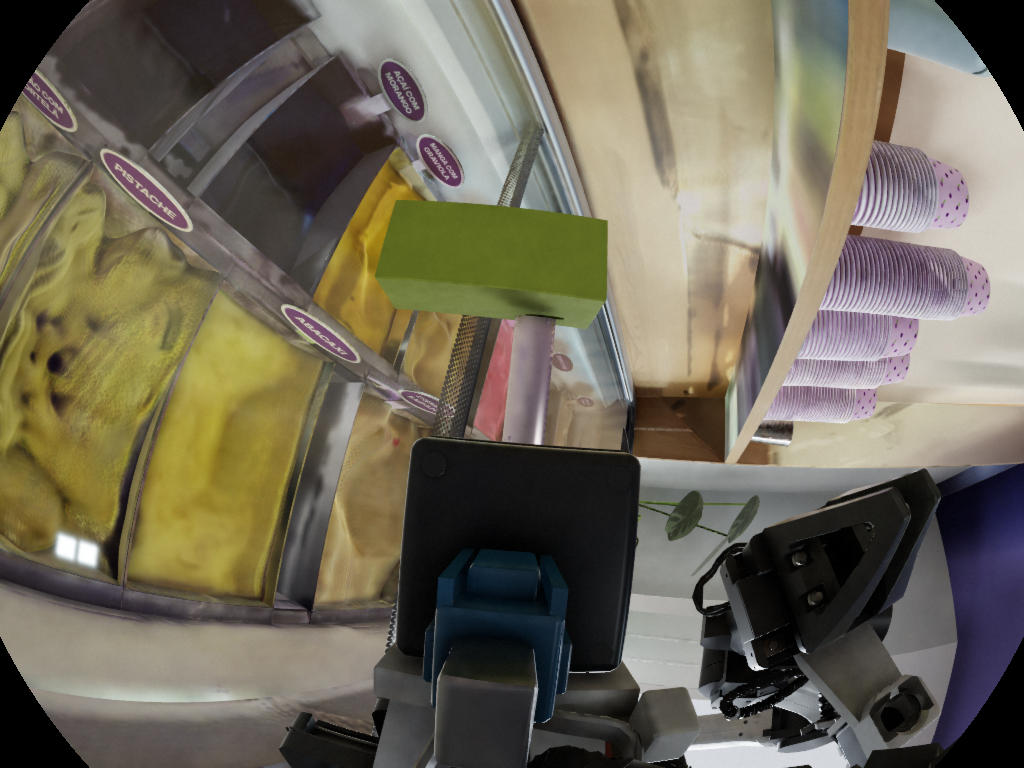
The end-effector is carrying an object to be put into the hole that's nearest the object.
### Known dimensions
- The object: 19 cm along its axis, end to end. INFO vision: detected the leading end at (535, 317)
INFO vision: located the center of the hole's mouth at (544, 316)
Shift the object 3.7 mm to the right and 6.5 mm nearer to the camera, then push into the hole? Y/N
No. That move goes the wrong way. Tilt the object's back end 5° nearer to the camera, pivoting on its leading end. Shift the object 3.7 mm to the right and 6.5 mm further from the camera. Then slide it straight in.
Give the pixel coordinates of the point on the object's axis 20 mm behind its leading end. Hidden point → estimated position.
(530, 366)
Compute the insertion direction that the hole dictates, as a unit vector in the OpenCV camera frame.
[0.11, -0.98, 0.19]
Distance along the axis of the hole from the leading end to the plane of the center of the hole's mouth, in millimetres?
3.1 mm
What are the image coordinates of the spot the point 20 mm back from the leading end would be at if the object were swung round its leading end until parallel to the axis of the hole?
(530, 365)
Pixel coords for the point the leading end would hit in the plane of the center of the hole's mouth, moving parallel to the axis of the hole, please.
(536, 310)
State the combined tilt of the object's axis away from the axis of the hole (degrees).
5
